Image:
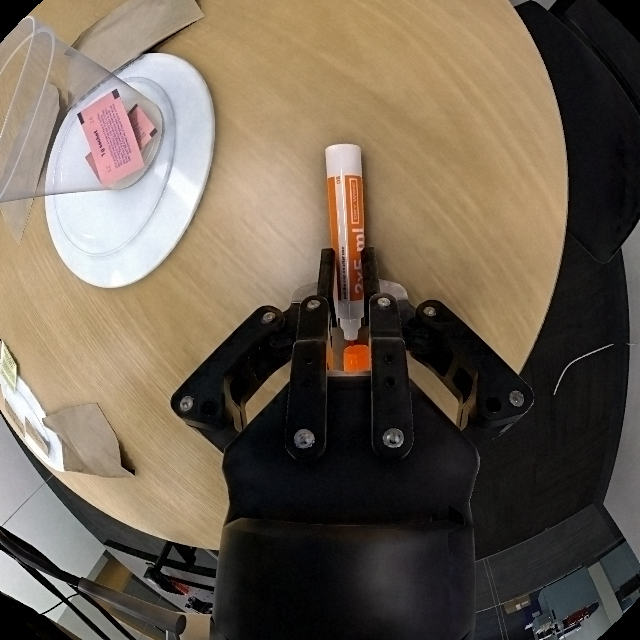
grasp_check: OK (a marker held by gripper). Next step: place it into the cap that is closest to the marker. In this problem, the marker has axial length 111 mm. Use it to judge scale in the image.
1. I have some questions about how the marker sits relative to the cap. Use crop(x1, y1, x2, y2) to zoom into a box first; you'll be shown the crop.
crop(290, 280, 390, 380)
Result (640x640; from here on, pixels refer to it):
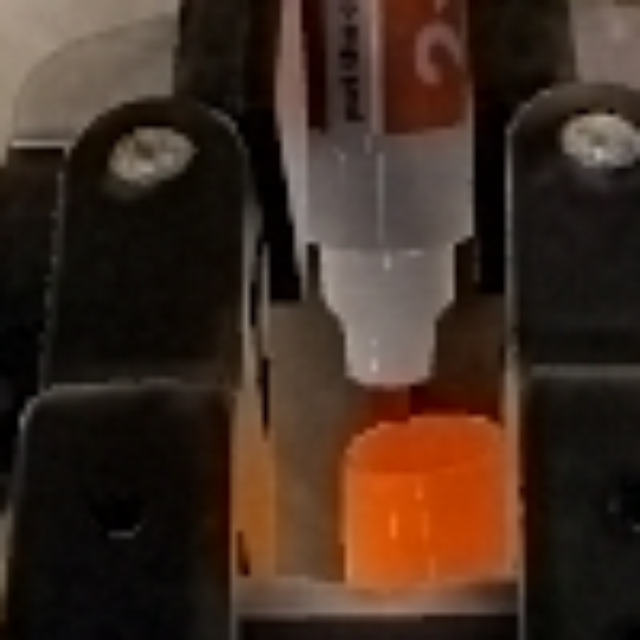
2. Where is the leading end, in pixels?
(391, 430)
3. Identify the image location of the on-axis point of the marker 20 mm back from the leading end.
(386, 216)
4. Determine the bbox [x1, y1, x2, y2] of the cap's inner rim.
[355, 416, 495, 474]
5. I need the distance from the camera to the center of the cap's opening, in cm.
16.9 cm
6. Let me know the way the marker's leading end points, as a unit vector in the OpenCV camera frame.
[0.05, 0.96, 0.29]
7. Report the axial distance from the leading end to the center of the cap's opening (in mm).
2
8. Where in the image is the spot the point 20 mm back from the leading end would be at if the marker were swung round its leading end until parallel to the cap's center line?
(361, 218)
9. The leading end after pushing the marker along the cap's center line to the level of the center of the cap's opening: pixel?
(393, 447)
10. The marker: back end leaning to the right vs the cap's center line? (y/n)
yes
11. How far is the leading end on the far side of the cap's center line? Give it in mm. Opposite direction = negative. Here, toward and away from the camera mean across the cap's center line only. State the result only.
0
